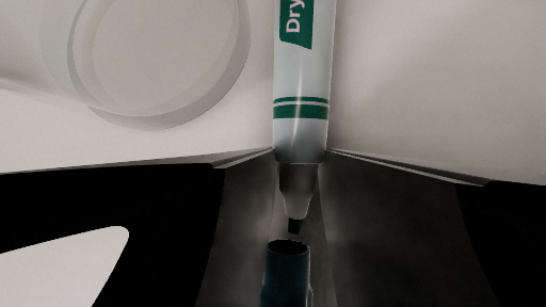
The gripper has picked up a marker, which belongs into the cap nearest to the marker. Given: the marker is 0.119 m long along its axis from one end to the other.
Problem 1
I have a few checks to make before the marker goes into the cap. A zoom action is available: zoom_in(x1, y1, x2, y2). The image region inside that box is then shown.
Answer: zoom_in(220, 140, 360, 280)
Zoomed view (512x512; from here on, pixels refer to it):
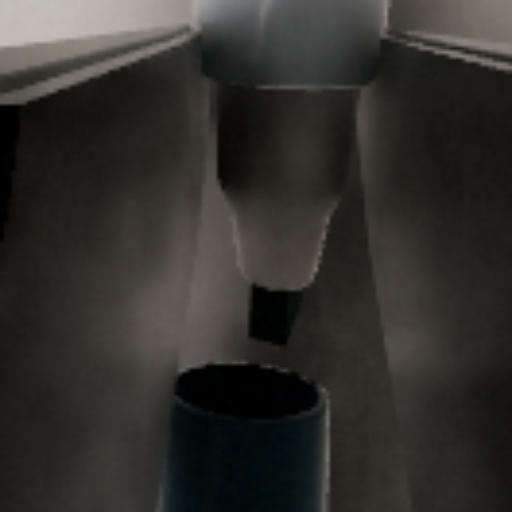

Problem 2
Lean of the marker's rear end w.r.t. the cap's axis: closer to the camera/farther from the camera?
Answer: closer

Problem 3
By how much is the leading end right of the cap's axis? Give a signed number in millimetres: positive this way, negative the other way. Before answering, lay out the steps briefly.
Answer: Leading end at (272, 334), cap at (245, 388)
Gap along the axis ≈ 3.6 mm
Pushed straight in, it lands at (270, 376)
Its miss has a component of 25.4 px right
Scale that way ≈ 11.64 px/mm
Offset = 25.4 / 11.64 = 2.2 mm
=> 2.2

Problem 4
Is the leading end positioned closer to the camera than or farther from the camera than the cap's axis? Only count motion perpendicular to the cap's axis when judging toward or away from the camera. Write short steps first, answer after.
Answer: Leading end at (272, 334), cap at (245, 388)
Gap along the axis ≈ 3.6 mm
Pushed straight in, it lands at (270, 376)
Its miss has a component of 14.5 px farther from the camera
Scale that way ≈ 4.09 px/mm
Offset = 14.5 / 4.09 = 3.5 mm
=> farther

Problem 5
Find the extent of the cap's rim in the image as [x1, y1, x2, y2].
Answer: [171, 364, 320, 419]

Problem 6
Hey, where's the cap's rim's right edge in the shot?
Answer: (320, 395)

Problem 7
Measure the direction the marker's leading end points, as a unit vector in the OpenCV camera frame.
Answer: [-0.03, 1.00, 0.09]

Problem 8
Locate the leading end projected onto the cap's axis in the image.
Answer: (246, 344)
